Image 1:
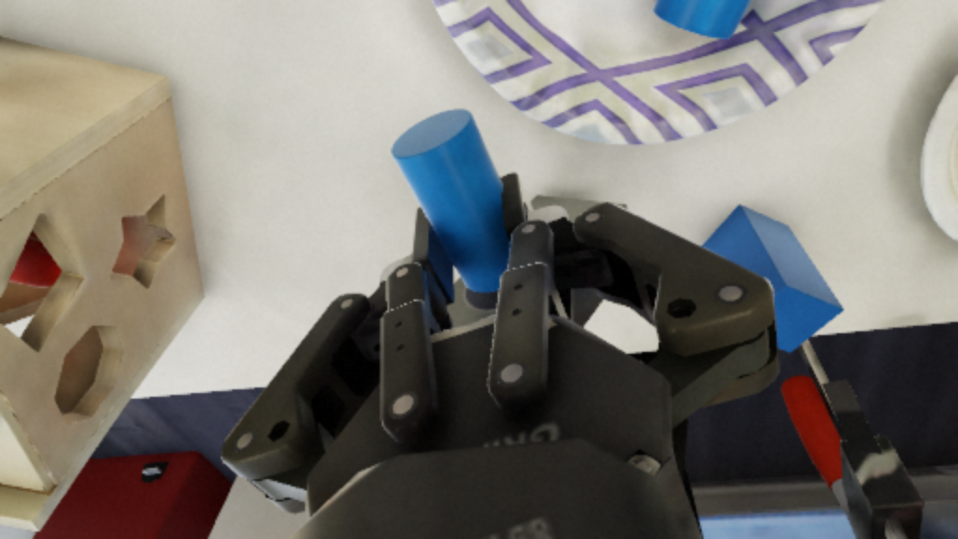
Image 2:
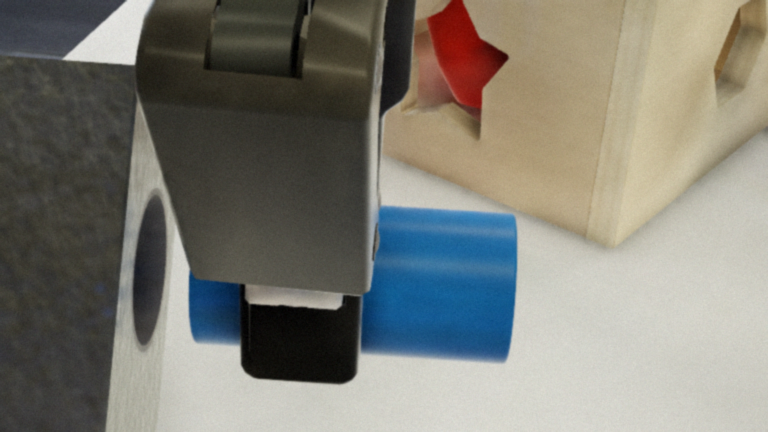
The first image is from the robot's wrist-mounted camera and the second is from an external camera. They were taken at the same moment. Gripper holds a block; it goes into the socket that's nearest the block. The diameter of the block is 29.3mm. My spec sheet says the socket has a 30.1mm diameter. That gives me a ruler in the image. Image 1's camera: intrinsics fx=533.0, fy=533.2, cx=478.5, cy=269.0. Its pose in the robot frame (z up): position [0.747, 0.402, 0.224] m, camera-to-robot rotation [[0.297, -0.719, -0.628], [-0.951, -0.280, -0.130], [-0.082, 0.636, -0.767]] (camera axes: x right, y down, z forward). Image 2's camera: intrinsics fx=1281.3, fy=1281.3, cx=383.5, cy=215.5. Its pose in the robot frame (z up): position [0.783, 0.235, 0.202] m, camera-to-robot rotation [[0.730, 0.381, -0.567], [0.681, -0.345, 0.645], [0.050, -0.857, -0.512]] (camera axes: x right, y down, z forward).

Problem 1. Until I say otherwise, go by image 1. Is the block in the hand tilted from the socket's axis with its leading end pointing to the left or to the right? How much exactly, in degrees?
1° right

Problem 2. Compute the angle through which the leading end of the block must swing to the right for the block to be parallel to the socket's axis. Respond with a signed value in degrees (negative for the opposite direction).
-1

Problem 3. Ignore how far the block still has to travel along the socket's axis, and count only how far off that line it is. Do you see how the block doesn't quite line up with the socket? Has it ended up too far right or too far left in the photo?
It's ended up too far right.

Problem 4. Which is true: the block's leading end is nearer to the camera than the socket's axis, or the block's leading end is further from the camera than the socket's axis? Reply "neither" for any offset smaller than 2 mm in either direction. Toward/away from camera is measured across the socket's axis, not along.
Nearer

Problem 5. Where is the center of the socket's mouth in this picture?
(499, 282)

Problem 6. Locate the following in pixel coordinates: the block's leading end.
(497, 266)

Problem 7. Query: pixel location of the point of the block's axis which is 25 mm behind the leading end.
(472, 216)

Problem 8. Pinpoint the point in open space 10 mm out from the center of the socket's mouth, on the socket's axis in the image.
(490, 264)

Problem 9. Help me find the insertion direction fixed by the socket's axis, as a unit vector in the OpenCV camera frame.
[0.38, 0.73, 0.57]

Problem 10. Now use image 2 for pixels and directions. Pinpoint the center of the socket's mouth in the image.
(150, 270)

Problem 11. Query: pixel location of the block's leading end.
(201, 268)

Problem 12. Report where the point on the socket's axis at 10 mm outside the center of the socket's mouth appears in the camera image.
(200, 273)

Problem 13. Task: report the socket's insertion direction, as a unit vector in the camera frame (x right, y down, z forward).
[-1.00, -0.07, 0.03]

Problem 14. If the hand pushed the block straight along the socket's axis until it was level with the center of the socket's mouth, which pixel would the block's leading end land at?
(145, 264)

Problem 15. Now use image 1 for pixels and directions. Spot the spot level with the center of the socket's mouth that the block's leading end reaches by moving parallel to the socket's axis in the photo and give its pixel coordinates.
(507, 286)

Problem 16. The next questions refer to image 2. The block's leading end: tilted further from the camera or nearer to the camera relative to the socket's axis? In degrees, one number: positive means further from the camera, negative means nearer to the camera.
0
